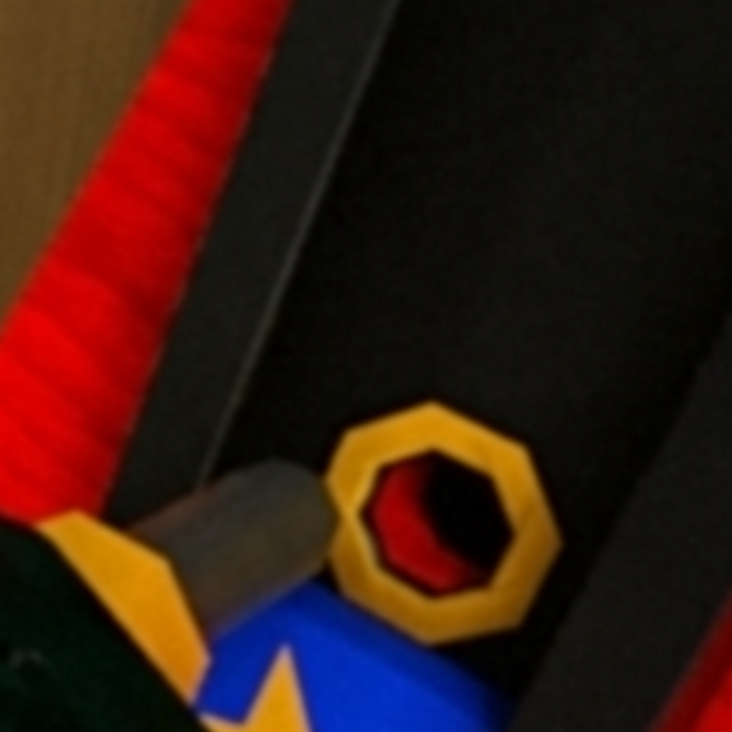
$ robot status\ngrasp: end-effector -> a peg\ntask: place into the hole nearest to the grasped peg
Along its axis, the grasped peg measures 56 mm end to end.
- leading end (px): (294,509)
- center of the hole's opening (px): (429,525)
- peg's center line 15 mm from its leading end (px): (199,566)
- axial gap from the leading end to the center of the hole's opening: 9.5 mm
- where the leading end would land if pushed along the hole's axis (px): (356,491)
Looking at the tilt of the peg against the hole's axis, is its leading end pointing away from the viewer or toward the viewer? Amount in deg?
away, 1°
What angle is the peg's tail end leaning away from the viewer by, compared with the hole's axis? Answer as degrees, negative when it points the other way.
-1
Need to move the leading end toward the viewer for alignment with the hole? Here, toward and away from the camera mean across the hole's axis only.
yes
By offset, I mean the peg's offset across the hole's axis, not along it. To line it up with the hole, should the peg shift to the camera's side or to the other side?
the camera's side
